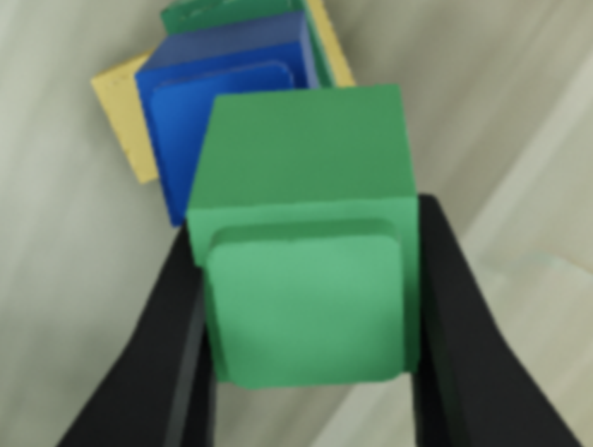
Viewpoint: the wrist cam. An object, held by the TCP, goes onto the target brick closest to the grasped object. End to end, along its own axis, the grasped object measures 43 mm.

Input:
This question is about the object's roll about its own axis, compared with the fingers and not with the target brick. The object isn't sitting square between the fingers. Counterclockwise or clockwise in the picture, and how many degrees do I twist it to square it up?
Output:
Clockwise, 4°
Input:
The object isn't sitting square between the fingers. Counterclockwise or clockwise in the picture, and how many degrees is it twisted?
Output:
Counterclockwise, 4°
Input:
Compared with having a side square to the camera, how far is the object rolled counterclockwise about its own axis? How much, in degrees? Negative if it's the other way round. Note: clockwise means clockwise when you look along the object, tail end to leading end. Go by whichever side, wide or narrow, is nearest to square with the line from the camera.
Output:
6
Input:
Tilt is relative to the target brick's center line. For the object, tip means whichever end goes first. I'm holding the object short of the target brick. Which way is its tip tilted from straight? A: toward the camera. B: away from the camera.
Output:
A
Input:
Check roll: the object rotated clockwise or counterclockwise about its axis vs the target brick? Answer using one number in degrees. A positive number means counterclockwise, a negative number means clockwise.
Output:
-6
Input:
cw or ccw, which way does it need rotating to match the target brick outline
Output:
ccw
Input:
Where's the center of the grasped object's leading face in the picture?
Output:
(313, 167)
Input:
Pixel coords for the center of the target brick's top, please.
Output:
(230, 145)
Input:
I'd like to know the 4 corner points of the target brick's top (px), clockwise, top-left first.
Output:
(144, 89), (288, 62), (314, 199), (177, 223)
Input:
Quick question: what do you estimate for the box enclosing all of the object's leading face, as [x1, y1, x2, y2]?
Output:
[214, 82, 403, 245]
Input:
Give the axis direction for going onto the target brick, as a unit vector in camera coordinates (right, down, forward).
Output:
[-0.06, -0.41, 0.91]
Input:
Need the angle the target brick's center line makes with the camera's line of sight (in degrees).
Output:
18
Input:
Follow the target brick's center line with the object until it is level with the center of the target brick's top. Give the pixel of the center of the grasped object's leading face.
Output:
(313, 159)
